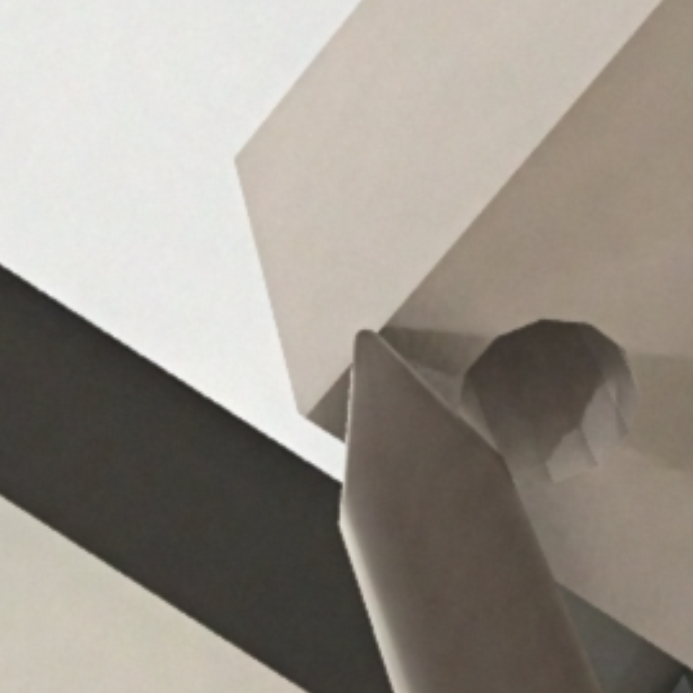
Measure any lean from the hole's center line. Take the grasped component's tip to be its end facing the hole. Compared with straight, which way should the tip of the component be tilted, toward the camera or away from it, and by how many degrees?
Away from the camera, 6.9°

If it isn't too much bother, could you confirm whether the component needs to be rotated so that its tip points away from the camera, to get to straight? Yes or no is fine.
Yes

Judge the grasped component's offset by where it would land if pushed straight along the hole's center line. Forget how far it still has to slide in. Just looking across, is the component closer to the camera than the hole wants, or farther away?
closer

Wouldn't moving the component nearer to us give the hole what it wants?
No

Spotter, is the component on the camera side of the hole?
Yes

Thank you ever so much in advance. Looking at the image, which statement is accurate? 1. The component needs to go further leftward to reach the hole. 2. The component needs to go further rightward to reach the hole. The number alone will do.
2
